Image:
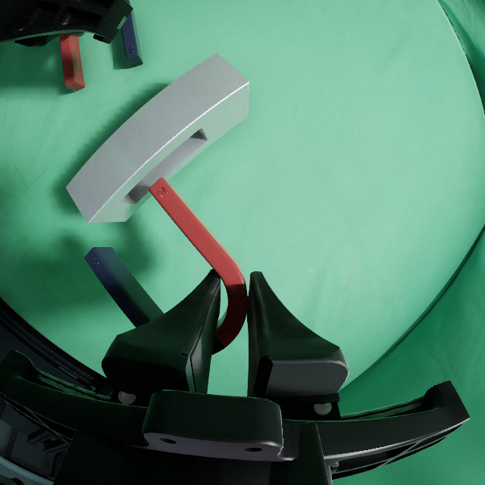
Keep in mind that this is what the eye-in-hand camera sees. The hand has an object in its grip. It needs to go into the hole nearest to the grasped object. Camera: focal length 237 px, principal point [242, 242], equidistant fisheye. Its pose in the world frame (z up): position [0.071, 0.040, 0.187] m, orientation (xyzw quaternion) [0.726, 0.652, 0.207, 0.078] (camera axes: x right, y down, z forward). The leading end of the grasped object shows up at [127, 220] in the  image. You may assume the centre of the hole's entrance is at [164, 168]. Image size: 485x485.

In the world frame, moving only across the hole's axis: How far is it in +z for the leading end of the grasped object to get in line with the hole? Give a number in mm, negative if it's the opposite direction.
-13.1
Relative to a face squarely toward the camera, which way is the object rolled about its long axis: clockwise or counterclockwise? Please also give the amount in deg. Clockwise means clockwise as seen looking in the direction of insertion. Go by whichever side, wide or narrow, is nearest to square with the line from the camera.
Counterclockwise, 18°
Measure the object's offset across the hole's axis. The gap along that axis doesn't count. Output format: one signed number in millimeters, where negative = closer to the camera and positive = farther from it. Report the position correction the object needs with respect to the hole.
5.0
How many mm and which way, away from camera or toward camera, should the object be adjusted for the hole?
5.0 mm away from the camera.
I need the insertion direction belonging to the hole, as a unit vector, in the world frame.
[-0.77, -0.53, -0.35]
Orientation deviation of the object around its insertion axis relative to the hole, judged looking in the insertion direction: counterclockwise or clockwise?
clockwise
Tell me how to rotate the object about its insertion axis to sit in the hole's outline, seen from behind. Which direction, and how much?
Counterclockwise, 5 degrees
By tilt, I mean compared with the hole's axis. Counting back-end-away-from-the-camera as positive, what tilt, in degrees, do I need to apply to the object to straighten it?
5 degrees
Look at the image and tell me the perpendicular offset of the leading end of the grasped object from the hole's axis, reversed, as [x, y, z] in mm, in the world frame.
[-13.1, 27.9, -13.1]
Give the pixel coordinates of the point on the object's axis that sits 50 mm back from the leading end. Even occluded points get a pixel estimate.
[187, 295]
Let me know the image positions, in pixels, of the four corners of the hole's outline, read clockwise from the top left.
[118, 202], [201, 127], [207, 140], [135, 204]
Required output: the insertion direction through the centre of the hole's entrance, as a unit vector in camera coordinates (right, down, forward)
[-0.64, -0.77, -0.07]
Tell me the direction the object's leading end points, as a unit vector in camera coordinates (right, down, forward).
[-0.65, -0.76, 0.01]
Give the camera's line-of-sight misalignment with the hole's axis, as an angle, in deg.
68°
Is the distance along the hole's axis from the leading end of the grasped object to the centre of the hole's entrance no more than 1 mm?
No
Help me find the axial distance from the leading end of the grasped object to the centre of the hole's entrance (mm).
11.7 mm
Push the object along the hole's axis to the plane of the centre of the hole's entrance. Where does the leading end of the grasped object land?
[115, 203]
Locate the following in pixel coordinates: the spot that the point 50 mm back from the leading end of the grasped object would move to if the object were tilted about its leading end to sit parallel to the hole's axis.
[187, 294]
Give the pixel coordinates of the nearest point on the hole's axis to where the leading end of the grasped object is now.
[176, 183]
